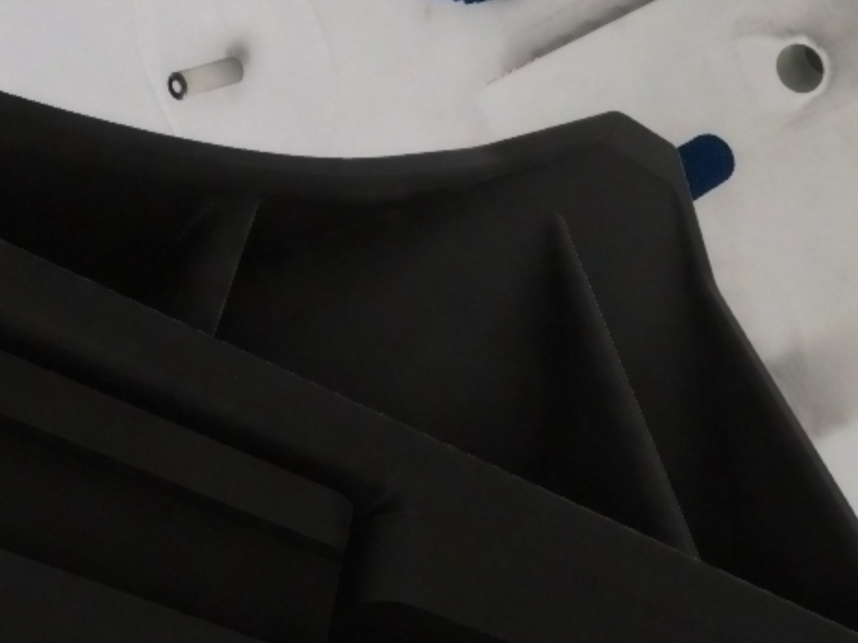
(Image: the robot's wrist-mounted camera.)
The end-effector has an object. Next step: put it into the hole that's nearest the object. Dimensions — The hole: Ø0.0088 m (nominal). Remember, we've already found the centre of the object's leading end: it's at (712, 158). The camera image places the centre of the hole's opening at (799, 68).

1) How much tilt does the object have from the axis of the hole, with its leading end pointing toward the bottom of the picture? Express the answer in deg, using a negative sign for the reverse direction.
0.2

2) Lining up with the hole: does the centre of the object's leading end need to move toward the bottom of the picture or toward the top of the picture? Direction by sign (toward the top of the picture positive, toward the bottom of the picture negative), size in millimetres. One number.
7
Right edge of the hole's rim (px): (823, 72)
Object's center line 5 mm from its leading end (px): (696, 167)
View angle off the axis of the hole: 26.7 degrees
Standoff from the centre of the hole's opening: 32 mm
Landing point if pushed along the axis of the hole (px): (791, 105)
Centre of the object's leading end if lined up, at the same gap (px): (720, 116)
